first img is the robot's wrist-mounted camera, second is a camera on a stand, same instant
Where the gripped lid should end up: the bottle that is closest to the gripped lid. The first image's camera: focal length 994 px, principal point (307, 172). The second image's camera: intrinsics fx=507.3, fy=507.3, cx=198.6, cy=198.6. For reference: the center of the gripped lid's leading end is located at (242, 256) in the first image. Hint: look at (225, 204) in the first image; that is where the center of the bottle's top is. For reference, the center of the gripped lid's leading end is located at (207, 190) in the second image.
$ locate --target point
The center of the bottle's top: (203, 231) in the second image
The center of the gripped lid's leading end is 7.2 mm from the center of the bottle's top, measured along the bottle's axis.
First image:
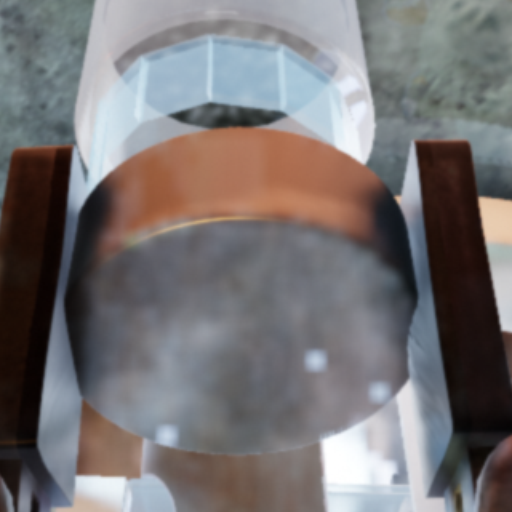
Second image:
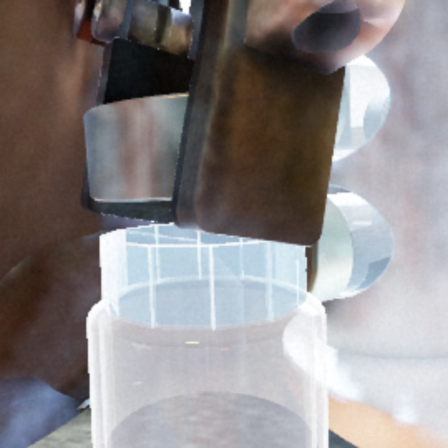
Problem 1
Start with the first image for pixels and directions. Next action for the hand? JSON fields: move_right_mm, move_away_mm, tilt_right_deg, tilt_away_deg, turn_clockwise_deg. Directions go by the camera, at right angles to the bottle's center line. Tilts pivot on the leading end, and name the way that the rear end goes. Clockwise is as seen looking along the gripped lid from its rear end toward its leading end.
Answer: {"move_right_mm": -2.1, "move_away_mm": -2.4, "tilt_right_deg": 0, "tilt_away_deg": 2, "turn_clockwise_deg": 0}
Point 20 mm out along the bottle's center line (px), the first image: (224, 323)
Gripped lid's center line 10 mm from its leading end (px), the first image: (242, 315)
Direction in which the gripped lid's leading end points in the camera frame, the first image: [-0.06, -0.65, 0.76]
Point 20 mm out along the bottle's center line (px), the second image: (199, 120)
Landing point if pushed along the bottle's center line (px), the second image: (209, 229)
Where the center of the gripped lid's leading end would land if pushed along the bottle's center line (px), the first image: (241, 217)
